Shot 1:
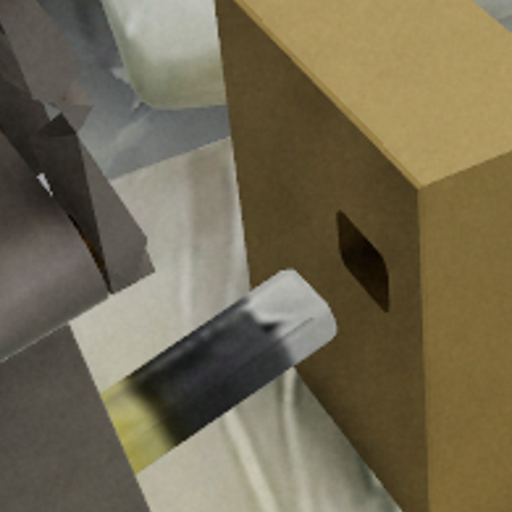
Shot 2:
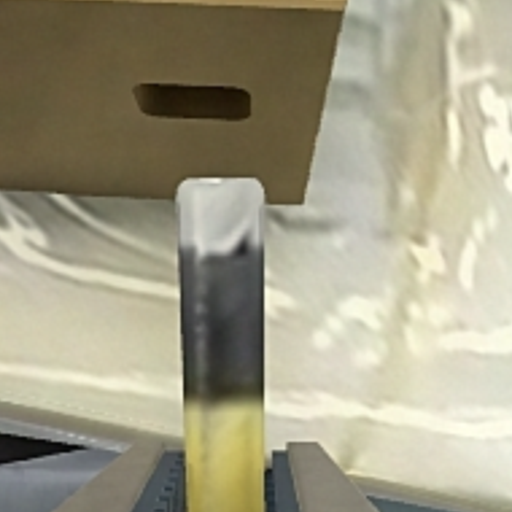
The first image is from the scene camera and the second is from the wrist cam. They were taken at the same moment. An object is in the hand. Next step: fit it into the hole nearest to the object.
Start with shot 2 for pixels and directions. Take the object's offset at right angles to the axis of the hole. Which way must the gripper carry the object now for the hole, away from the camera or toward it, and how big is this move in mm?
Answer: Away from the camera, 0.9 mm.

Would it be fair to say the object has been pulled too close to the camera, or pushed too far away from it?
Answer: pulled

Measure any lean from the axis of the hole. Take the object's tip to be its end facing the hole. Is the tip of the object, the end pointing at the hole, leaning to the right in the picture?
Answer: No

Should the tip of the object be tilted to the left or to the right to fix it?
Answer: The tip should be tilted to the right.

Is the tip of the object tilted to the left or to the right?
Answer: The tip is tilted to the left.

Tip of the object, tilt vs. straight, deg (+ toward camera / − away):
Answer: 13°

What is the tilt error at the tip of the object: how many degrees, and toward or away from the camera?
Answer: 13° toward the camera

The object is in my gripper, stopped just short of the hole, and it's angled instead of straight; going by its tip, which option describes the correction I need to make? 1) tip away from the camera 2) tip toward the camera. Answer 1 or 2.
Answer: 1

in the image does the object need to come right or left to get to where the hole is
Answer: left

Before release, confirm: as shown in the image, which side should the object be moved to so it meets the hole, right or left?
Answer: Left
